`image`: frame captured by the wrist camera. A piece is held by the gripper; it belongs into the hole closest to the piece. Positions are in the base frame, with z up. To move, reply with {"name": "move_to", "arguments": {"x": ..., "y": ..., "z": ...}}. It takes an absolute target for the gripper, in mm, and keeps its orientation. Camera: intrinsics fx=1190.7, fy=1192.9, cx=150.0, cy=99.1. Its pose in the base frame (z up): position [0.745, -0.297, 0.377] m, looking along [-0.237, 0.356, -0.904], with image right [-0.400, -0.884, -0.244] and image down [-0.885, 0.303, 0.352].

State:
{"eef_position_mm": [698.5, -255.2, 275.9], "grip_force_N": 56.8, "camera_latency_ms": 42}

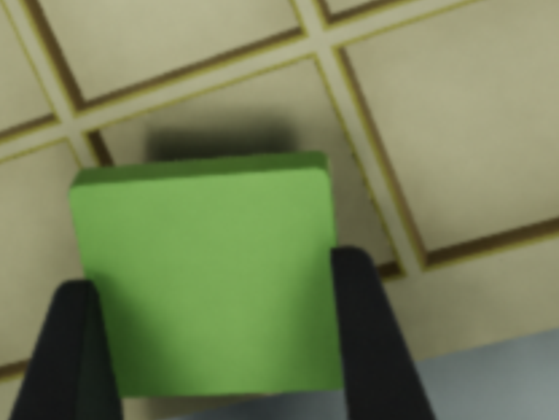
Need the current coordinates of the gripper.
[698.5, -255.2, 275.9]

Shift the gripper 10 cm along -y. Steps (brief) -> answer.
Now at [698.5, -255.2, 275.9]
Move by [0.0, -100.0, 0.0]
x: 698.5 + 0.0 = 698.5
y: -255.2 - 100.0 = -355.2
z: 275.9 + 0.0 = 275.9
So: {"name": "move_to", "arguments": {"x": 698.5, "y": -355.2, "z": 275.9}}

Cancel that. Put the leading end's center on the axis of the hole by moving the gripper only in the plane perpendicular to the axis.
{"name": "move_to", "arguments": {"x": 699.9, "y": -256.4, "z": 275.9}}
